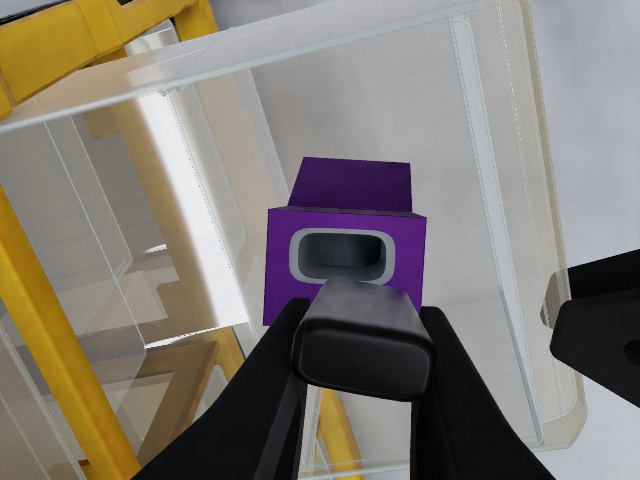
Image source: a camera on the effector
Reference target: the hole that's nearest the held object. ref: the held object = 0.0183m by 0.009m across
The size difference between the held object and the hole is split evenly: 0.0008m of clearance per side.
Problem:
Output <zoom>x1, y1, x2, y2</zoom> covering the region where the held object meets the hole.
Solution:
<zoom>260, 210, 460, 410</zoom>
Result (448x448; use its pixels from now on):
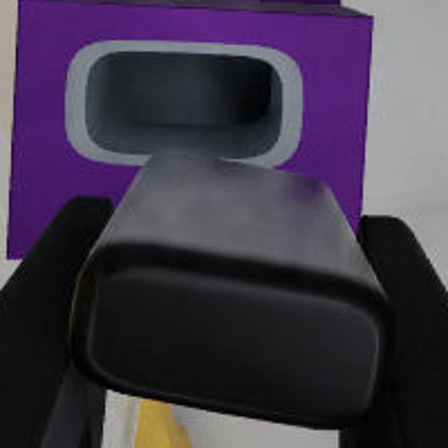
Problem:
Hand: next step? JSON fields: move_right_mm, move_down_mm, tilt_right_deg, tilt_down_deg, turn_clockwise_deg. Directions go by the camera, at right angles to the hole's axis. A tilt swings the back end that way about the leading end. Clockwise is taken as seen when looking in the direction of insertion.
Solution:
{"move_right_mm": -4.9, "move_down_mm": -8.3, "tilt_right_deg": 1, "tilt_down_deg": 2, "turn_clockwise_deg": -7}
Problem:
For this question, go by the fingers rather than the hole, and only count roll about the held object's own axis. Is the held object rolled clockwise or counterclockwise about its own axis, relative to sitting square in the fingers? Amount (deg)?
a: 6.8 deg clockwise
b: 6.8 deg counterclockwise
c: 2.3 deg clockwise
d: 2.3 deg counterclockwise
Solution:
a
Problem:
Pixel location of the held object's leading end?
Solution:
(233, 209)
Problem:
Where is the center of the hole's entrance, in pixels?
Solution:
(183, 105)
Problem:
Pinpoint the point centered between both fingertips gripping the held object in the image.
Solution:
(232, 264)
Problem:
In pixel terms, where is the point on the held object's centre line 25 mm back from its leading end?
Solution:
(232, 250)
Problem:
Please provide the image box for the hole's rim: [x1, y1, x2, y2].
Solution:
[85, 51, 282, 158]
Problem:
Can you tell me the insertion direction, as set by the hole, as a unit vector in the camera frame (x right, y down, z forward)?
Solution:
[0.05, -0.06, 1.00]
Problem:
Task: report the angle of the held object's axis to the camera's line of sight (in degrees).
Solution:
7.1
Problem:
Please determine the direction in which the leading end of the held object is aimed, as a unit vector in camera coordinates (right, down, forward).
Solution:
[0.06, -0.04, 1.00]
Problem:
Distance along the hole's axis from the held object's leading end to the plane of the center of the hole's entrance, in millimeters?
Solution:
Can't tell exactly from nearly end-on: roughly 1 to 18 mm. A look from the side would settle it.
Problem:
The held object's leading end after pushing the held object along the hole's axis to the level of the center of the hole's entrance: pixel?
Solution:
(232, 187)
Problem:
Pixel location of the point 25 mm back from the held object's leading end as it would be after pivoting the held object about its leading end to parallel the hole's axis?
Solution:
(235, 259)
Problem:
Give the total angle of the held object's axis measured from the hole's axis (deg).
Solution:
1.8
